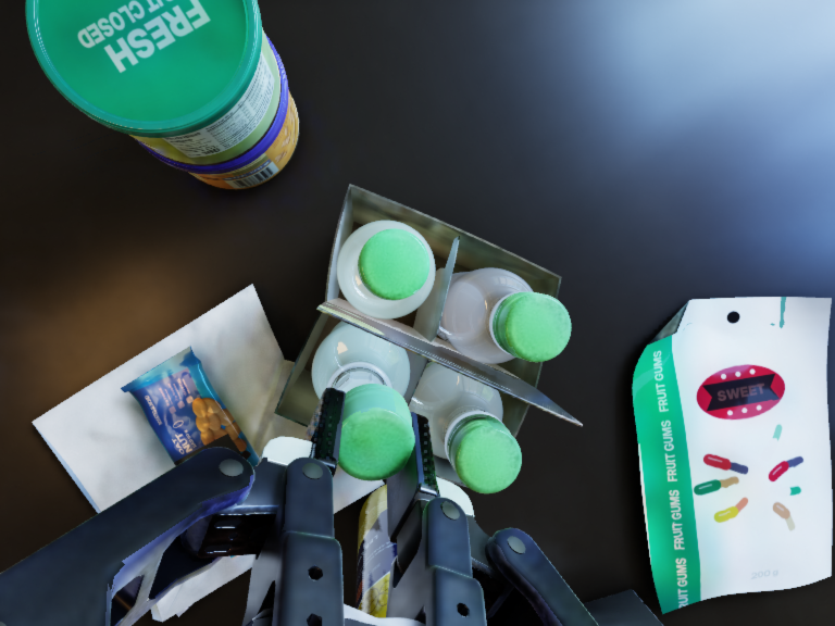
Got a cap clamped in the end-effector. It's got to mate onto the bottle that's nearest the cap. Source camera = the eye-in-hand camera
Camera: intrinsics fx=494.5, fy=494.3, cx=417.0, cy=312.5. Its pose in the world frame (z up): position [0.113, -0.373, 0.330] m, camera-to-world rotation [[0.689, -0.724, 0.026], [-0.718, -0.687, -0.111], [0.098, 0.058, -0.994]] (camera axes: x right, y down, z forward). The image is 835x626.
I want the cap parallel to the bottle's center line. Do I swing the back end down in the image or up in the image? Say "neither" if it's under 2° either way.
up
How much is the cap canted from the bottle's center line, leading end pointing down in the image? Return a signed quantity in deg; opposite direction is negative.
-11.9
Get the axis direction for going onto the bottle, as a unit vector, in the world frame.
[0.00, 0.00, -1.00]
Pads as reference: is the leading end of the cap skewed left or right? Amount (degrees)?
right, 0.1°
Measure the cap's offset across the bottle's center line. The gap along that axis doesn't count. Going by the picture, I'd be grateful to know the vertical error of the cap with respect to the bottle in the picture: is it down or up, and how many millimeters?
Down, 1.4 mm
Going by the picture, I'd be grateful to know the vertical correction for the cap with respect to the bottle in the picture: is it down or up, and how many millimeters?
Up, 1.4 mm
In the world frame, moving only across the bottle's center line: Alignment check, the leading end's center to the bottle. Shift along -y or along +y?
+y
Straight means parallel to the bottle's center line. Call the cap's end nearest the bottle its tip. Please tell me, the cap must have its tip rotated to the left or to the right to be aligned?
To the right.
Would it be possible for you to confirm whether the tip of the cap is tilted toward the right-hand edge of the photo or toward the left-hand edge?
It is tilted toward the left-hand edge.
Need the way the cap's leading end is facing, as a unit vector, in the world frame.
[0.12, 0.18, -0.98]
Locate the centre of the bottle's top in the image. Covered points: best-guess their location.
[358, 406]
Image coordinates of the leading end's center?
[371, 419]
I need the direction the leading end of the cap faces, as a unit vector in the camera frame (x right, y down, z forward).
[-0.14, -0.26, 0.95]
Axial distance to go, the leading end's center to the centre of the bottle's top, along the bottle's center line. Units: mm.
Unclear when looking along the axis: about 0 to 17 mm. A look from the side would settle it.
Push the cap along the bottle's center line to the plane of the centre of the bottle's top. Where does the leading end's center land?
[371, 409]
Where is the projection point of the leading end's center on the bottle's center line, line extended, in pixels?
[357, 415]
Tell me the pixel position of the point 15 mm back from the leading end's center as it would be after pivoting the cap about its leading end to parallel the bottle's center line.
[371, 432]
